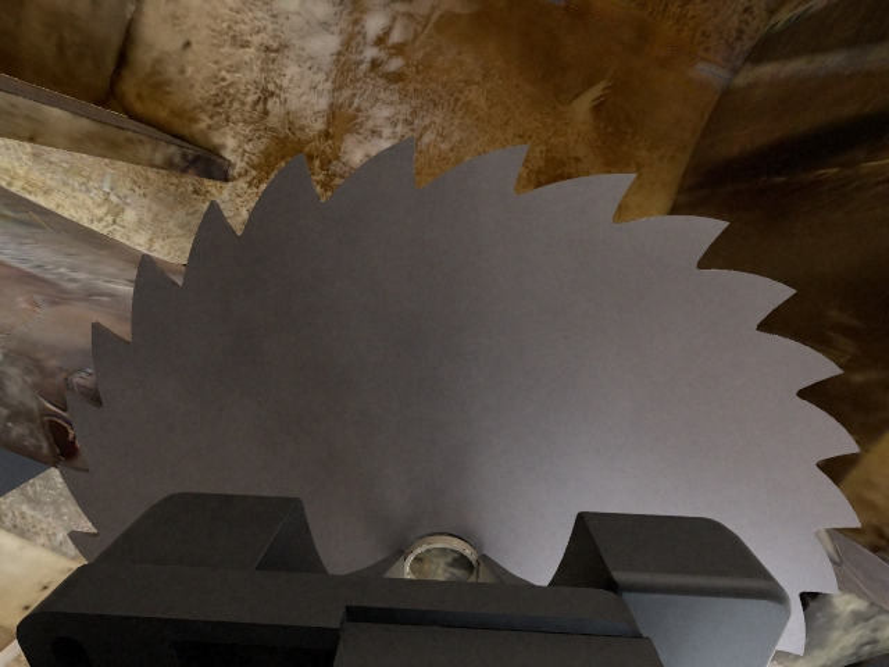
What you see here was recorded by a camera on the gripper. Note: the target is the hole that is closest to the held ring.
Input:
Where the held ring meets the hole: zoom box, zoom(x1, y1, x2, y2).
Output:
zoom(360, 490, 510, 640)
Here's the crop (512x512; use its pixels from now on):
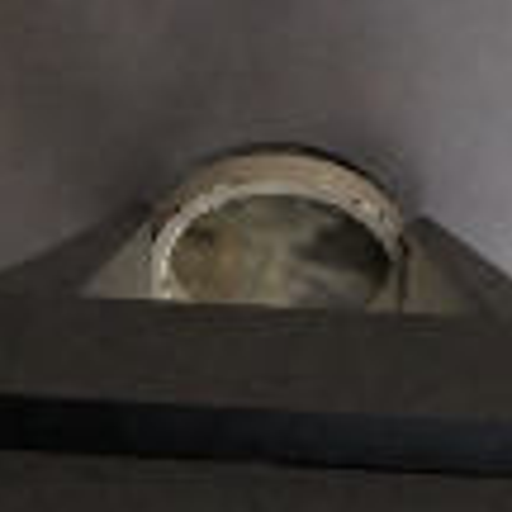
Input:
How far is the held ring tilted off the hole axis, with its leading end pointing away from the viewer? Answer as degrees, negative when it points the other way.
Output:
-4
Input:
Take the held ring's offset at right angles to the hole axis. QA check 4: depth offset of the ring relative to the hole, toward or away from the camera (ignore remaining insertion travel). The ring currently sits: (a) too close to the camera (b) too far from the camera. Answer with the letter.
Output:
a
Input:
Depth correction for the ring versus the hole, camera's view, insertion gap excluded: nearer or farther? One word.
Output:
farther
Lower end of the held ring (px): (280, 254)
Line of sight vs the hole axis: 48°
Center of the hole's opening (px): (277, 248)
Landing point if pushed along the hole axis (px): (281, 237)
